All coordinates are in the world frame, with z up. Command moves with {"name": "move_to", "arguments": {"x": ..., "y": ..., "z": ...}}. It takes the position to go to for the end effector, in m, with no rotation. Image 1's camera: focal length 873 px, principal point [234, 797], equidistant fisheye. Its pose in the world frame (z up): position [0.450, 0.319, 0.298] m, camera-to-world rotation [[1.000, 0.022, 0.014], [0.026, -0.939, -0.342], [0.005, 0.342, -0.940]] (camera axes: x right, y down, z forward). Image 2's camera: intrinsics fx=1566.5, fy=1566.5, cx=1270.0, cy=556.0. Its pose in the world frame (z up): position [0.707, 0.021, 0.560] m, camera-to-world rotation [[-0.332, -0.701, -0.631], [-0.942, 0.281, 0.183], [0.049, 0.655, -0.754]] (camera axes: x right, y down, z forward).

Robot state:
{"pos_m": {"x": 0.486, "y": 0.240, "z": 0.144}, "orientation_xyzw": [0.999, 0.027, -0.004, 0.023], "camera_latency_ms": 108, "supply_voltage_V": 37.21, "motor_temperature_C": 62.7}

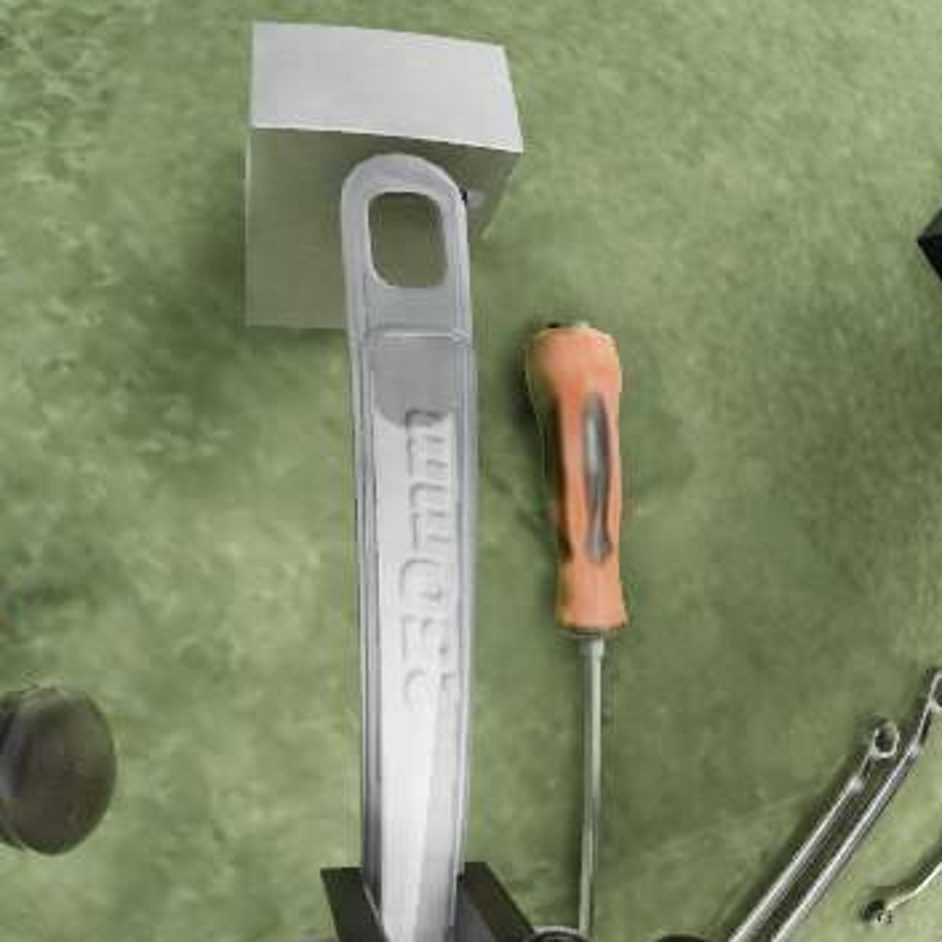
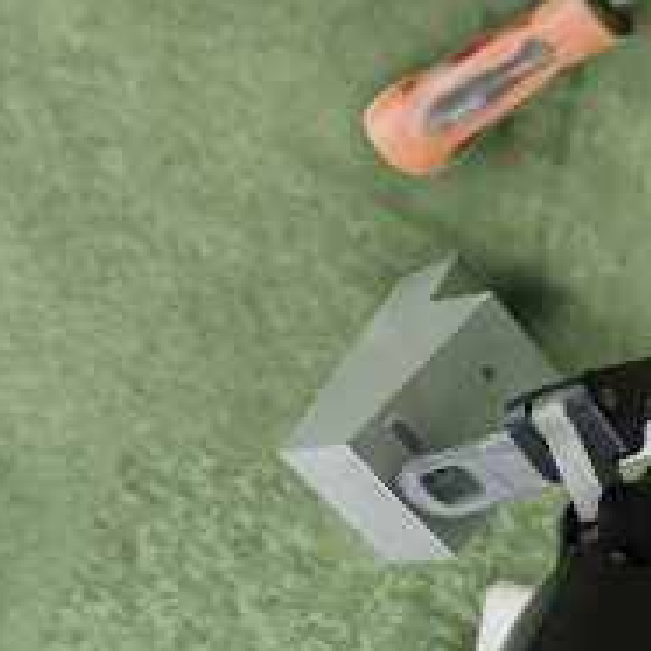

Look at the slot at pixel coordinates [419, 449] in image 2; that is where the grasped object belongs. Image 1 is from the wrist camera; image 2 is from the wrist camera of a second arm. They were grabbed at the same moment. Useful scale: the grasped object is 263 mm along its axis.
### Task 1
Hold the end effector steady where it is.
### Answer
{"name": "move_to", "arguments": {"x": 0.486, "y": 0.240, "z": 0.144}}
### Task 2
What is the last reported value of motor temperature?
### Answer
62.7 C
